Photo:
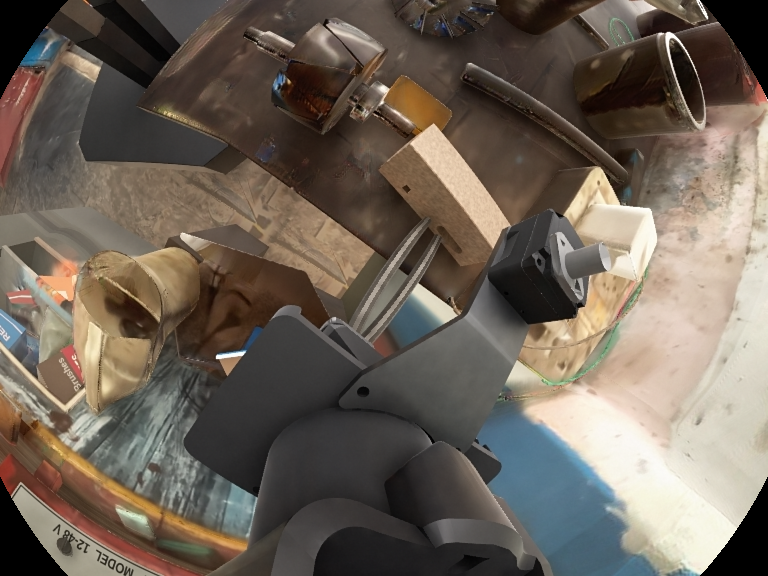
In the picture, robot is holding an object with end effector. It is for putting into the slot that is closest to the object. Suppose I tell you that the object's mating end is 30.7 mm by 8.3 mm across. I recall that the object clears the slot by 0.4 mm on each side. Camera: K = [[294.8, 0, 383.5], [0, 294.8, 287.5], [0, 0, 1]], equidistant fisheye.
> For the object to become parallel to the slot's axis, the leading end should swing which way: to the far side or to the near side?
near side

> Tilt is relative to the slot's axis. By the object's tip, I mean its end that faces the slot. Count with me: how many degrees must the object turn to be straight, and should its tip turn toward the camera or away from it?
2 degrees, toward the camera.

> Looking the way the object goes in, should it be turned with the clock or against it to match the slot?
Against it

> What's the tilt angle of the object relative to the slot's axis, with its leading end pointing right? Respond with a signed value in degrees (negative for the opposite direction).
-1

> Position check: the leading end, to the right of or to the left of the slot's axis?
left

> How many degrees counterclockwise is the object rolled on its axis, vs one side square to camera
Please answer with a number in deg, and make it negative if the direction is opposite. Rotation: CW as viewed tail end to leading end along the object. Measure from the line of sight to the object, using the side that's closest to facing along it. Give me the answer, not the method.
-35

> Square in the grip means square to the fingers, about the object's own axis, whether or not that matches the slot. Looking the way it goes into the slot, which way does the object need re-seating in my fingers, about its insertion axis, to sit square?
Counterclockwise

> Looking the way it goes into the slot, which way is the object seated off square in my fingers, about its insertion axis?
Clockwise

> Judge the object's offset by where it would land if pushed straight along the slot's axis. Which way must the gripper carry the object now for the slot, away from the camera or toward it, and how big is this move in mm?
Away from the camera, 3.1 mm.

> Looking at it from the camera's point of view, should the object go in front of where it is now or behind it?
behind

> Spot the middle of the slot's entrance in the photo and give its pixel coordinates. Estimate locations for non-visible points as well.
[449, 239]

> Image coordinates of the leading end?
[433, 228]

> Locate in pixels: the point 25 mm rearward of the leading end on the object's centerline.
[419, 249]

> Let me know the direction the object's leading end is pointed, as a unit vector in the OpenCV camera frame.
[0.52, -0.74, 0.43]

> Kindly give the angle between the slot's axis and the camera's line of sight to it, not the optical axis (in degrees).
52

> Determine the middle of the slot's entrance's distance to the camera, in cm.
24.6 cm

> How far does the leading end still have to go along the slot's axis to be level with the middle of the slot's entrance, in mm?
2.5 mm

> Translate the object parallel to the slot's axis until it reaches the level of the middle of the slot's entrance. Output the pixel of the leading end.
[434, 226]
